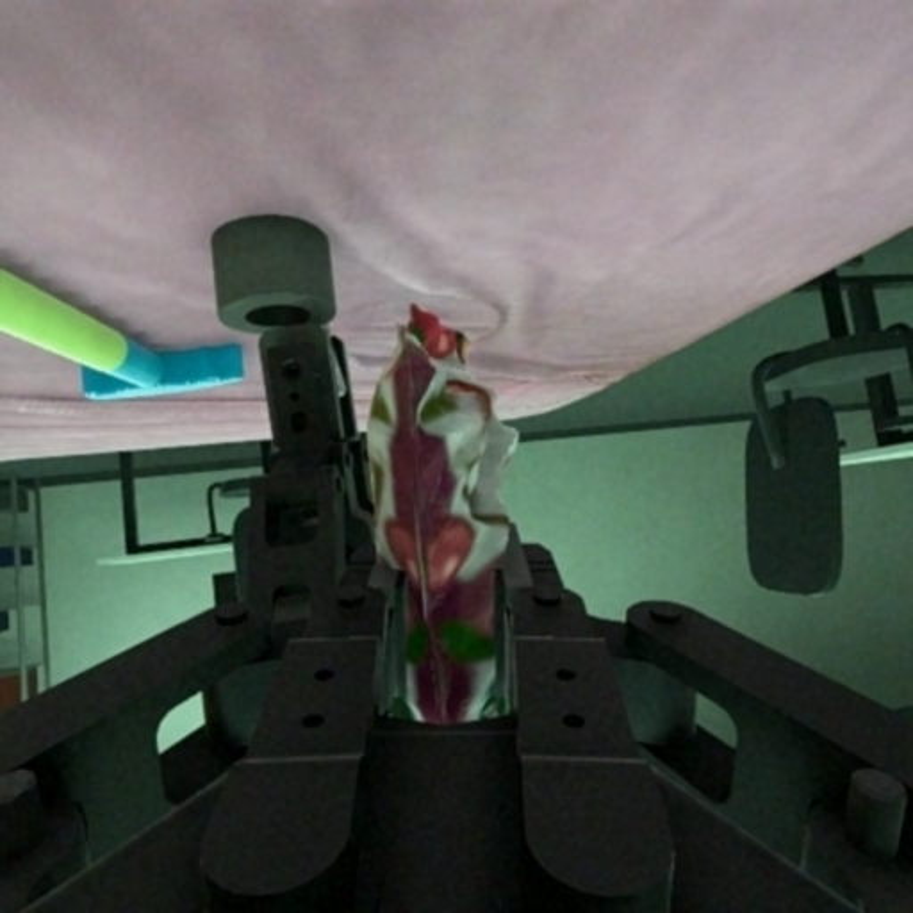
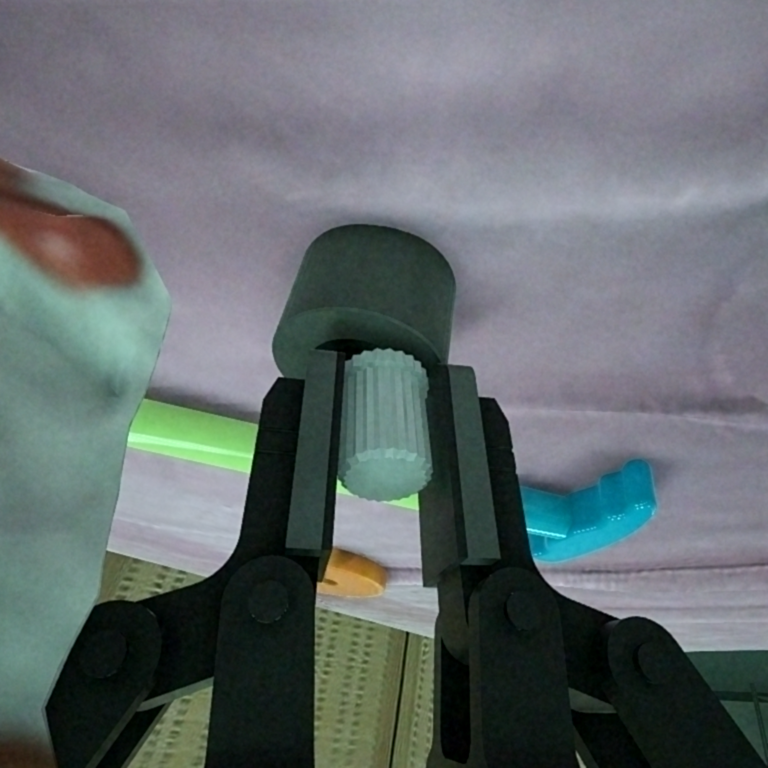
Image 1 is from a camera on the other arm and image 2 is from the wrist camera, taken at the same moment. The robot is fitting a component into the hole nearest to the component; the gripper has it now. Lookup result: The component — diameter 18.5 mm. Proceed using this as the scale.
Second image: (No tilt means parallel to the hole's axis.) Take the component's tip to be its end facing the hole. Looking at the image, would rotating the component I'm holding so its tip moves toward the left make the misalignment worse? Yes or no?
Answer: Yes
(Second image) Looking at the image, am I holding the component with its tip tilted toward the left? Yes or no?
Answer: Yes
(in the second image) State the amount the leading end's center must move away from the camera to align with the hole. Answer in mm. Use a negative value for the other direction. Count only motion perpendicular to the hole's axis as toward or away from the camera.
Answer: 6.0
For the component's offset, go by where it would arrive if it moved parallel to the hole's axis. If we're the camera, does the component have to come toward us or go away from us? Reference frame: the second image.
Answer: away from us
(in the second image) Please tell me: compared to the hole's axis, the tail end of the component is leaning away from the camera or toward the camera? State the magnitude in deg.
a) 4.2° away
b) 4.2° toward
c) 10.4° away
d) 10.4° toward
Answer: d
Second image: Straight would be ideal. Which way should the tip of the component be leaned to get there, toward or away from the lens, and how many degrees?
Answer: Toward the lens, 10.4°
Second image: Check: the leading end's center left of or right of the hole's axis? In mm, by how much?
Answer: right, 5.5 mm
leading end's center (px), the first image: (302, 334)
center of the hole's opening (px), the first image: (278, 316)
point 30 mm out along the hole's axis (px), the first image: (287, 404)
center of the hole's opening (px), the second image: (357, 370)
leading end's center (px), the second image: (381, 381)
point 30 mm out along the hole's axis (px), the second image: (326, 499)
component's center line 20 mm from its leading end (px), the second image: (384, 464)
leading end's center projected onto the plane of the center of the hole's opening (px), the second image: (386, 360)
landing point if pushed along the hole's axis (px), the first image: (301, 318)
